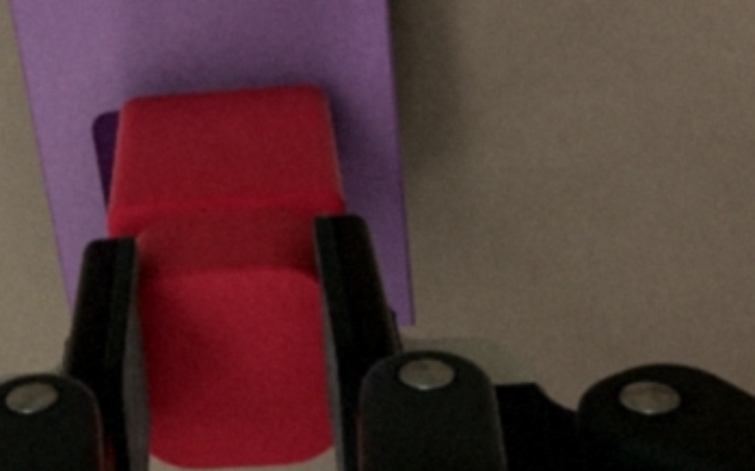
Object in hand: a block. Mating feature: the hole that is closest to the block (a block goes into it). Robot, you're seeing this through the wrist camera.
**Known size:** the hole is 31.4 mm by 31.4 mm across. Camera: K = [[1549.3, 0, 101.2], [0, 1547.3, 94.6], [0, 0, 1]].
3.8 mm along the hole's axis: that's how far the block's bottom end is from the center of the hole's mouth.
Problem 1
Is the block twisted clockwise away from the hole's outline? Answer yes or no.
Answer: Yes
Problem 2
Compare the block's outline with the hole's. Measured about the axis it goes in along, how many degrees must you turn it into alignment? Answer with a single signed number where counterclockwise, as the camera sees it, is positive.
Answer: +2 degrees
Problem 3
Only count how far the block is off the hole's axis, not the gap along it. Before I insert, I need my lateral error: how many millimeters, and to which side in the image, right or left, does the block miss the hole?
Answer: 3.7 mm, right
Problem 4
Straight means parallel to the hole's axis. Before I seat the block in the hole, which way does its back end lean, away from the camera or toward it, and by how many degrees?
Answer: Toward the camera, by 5 degrees.
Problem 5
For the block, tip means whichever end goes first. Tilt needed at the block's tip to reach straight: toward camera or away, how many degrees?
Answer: Toward, 5°
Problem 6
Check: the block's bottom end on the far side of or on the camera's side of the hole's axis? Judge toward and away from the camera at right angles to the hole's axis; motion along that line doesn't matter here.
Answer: camera's side
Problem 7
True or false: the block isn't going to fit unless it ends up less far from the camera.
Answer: False
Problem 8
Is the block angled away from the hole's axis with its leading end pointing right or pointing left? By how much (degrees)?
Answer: left, 1°
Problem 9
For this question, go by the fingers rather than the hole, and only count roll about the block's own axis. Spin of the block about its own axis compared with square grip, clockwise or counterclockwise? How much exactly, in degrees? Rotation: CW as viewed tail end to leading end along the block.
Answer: 0°
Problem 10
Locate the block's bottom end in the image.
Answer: x=229, y=184
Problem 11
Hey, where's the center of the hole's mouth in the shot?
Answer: x=205, y=193
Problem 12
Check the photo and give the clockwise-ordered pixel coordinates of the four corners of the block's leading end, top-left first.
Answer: x=118, y=97, x=326, y=81, x=338, y=269, x=138, y=282
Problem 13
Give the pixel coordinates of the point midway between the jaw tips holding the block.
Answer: x=229, y=296
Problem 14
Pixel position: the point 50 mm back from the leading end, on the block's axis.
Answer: x=234, y=351
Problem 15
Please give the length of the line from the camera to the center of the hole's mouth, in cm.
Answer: 23.9 cm
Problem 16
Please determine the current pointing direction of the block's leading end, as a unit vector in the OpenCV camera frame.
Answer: [0.07, -0.35, 0.94]
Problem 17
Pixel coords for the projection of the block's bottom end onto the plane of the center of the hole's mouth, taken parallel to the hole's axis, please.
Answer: x=229, y=172
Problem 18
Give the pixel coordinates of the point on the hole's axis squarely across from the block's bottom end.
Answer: x=204, y=206
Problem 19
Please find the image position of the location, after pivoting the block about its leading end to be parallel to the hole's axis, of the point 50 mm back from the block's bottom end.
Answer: x=229, y=384
